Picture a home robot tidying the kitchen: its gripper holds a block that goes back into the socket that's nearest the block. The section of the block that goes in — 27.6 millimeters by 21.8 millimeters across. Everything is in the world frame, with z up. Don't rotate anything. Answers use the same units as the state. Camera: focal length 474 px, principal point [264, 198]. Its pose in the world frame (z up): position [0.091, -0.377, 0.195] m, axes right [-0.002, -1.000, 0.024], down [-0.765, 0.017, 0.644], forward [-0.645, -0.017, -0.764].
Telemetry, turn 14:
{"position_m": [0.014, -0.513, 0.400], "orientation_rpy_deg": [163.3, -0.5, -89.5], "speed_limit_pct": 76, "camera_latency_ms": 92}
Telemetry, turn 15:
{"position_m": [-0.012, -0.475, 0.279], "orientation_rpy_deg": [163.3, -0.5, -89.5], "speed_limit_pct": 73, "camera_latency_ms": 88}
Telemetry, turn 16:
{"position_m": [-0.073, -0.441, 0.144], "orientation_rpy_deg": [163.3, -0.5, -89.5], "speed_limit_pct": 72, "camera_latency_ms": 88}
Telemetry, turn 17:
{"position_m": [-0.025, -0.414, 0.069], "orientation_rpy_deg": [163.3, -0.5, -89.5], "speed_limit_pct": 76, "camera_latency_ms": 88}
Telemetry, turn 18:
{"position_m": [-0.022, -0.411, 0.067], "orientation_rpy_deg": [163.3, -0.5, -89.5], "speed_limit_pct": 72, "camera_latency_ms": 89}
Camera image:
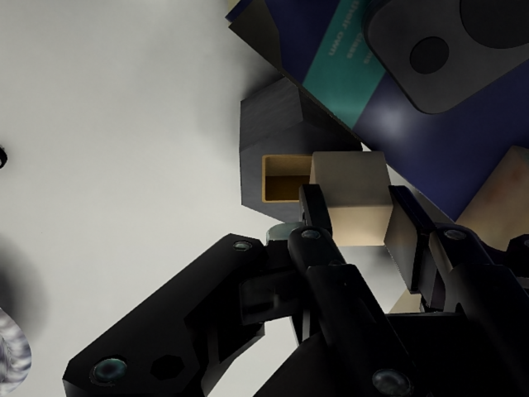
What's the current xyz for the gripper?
[-0.022, -0.411, 0.067]

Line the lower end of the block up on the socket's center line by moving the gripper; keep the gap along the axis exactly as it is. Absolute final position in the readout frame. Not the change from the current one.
[-0.030, -0.394, 0.067]

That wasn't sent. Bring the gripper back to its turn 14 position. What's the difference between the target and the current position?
[0.036, -0.102, 0.333]
